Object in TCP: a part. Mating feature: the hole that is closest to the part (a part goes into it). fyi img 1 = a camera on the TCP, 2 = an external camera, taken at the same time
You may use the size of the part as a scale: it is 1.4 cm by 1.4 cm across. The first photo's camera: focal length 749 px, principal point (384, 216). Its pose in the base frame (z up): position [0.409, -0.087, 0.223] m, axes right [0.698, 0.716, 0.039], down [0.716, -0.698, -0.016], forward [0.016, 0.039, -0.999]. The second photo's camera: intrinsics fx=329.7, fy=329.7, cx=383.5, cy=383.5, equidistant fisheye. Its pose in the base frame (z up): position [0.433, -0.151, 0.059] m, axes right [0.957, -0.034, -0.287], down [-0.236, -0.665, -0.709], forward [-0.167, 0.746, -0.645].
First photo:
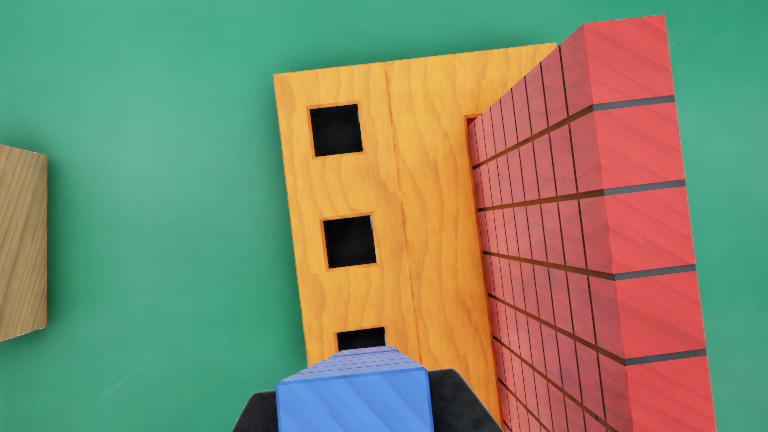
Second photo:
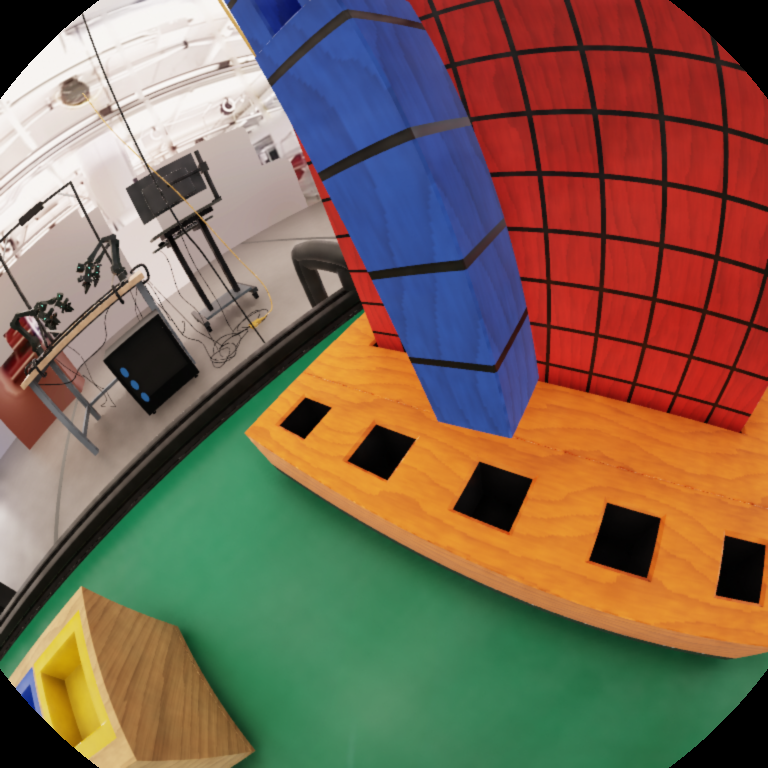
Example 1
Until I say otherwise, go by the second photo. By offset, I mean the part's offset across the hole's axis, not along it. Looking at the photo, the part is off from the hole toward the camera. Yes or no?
No
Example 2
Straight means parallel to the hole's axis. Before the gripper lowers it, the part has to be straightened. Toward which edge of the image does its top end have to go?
Right
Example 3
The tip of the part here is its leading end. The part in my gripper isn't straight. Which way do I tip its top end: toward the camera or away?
Toward the camera.
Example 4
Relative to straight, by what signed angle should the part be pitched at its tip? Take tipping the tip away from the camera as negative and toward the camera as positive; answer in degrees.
-3°
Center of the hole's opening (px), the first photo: (363, 354)
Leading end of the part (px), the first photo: (368, 373)
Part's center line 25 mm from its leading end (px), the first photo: (368, 378)
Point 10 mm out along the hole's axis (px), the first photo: (363, 359)
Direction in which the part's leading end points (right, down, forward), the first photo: [-0.01, 0.16, 0.99]
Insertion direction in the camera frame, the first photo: [-0.04, 0.02, 1.00]
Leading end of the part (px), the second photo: (489, 400)
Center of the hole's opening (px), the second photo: (493, 493)
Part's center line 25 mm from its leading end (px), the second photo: (446, 266)
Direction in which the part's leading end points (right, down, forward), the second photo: [0.40, 0.73, 0.56]
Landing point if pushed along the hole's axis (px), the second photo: (495, 489)
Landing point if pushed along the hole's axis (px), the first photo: (366, 353)
